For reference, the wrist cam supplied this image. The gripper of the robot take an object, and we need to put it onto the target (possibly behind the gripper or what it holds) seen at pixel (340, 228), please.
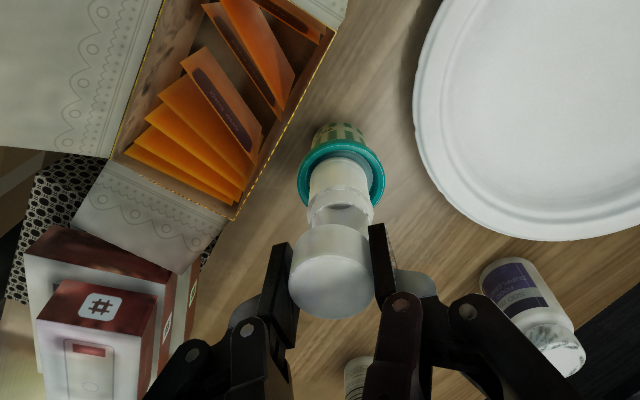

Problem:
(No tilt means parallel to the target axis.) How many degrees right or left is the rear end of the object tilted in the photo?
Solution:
2.5° left.
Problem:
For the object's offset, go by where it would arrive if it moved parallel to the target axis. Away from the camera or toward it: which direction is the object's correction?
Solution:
Away from the camera.
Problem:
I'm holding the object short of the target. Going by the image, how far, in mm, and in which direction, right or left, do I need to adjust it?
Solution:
3.5 mm, right
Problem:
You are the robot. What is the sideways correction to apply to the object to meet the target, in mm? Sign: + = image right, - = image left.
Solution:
+3.5 mm
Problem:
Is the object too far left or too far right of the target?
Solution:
left
